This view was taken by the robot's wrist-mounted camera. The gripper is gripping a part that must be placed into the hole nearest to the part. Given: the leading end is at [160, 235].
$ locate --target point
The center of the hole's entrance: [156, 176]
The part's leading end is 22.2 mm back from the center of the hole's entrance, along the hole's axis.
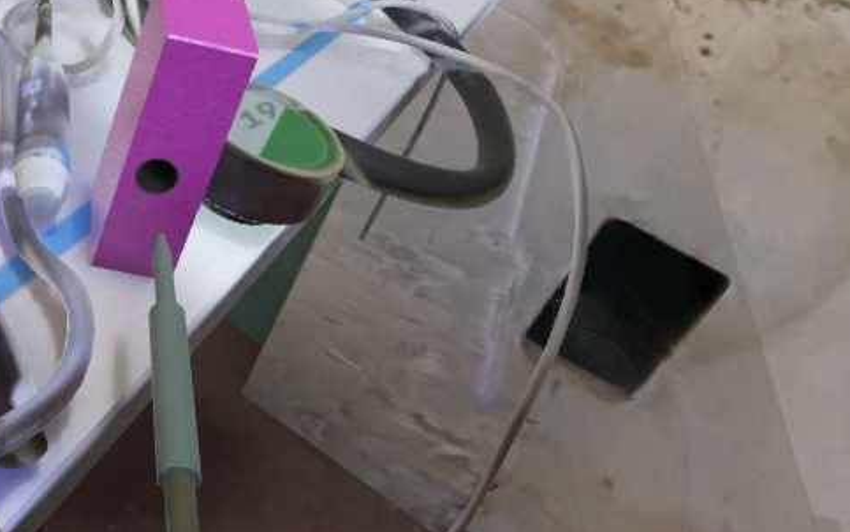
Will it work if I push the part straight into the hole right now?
Not yet. Swing the part's back end 3 degrees to the far side, pivoting on its leading end. Then slide it straight in.
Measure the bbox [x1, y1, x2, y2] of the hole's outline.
[136, 160, 177, 192]
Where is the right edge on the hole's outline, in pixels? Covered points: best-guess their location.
[177, 174]
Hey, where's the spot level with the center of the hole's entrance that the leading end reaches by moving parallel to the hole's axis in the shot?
[155, 176]
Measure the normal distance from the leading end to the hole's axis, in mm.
0
